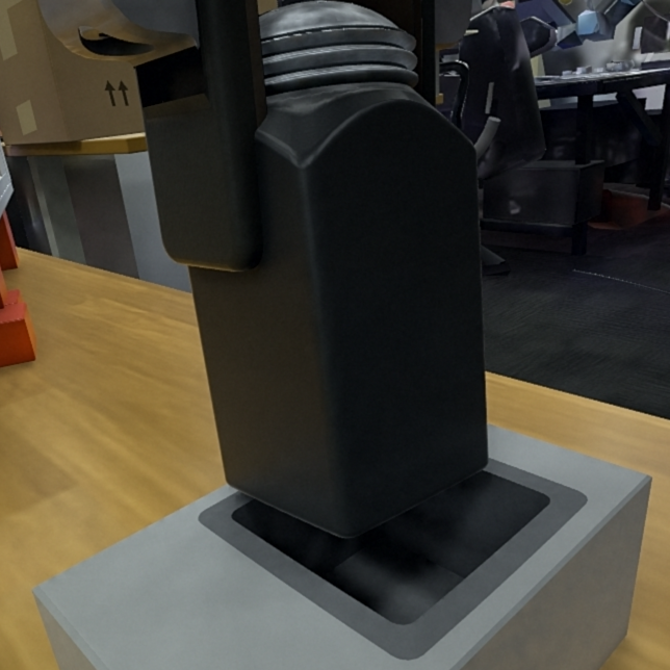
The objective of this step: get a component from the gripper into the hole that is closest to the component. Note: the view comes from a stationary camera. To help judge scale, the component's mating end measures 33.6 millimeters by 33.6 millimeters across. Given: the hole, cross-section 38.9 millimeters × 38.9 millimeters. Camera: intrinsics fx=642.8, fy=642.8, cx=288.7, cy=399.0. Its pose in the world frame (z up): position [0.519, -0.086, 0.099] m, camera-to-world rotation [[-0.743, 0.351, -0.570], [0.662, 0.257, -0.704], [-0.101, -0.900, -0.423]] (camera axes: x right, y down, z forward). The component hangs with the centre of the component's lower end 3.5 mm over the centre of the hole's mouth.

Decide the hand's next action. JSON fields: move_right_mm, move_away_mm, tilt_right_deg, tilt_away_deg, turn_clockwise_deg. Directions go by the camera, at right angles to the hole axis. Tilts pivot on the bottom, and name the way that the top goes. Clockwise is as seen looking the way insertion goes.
{"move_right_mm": 5.3, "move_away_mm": -4.5, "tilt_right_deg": 2, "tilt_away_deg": -9, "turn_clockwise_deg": -3}

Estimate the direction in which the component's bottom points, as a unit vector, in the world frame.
[0.08, 0.14, -0.99]

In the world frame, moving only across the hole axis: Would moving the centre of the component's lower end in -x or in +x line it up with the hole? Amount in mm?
0 mm

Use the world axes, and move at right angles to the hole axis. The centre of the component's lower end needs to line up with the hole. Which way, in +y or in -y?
+y

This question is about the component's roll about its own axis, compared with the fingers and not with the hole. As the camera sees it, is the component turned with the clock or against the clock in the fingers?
with

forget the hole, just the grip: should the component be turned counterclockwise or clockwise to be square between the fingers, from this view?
counterclockwise

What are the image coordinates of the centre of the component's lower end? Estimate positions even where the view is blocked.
(353, 476)

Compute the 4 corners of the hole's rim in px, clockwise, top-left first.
(224, 515), (376, 429), (557, 498), (404, 632)

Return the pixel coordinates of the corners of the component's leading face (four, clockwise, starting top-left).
(220, 485), (357, 430), (495, 466), (348, 545)

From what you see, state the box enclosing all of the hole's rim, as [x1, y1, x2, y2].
[224, 429, 557, 632]

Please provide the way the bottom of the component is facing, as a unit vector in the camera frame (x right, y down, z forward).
[0.13, 0.95, 0.27]
